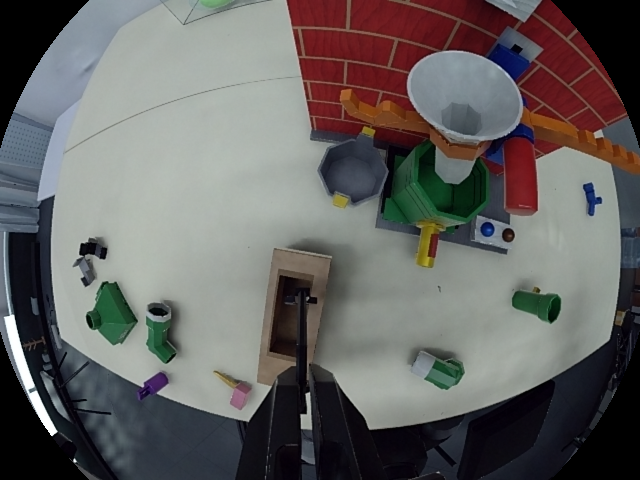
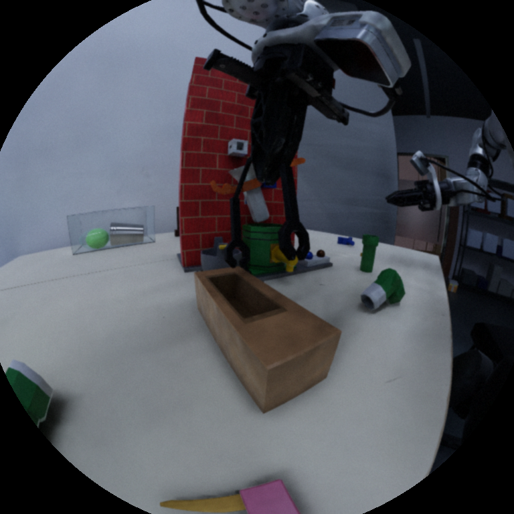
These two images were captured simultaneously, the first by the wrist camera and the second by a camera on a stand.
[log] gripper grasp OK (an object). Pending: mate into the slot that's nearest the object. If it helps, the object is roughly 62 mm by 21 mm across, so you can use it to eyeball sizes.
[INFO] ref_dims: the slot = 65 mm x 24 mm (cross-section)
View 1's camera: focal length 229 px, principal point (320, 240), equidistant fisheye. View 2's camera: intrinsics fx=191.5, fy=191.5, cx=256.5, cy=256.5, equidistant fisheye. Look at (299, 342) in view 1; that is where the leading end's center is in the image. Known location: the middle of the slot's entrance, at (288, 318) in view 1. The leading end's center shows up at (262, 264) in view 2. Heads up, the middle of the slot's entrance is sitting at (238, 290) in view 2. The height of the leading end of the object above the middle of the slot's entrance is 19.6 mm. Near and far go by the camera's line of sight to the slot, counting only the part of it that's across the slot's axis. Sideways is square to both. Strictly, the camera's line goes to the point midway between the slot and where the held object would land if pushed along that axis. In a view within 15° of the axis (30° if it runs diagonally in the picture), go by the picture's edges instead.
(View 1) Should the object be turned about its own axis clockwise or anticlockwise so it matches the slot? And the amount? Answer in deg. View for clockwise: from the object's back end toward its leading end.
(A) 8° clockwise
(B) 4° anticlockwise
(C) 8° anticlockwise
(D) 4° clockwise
A
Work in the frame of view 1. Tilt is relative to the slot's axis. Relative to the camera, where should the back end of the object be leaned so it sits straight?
Away from the camera
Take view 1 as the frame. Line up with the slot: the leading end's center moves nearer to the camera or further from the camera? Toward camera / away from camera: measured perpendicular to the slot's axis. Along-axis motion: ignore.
nearer
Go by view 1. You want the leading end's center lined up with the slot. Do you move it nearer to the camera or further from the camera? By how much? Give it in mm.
nearer, 5.7 mm
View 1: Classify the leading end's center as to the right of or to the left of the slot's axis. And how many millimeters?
right, 14.6 mm
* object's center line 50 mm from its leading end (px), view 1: (300, 351)
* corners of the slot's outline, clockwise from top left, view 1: (279, 274), (311, 280), (297, 358), (269, 351)
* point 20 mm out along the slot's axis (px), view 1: (283, 327)
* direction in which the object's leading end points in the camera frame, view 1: [-0.09, 0.35, 0.93]
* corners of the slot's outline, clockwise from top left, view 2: (208, 277), (235, 273), (281, 307), (243, 318)
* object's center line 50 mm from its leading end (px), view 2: (256, 192)
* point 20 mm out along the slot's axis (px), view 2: (238, 262)
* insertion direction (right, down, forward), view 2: [-0.02, 0.97, 0.26]
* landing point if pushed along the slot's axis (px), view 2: (261, 292)
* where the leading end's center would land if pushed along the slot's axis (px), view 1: (303, 332)
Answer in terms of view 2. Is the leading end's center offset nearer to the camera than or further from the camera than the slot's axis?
nearer
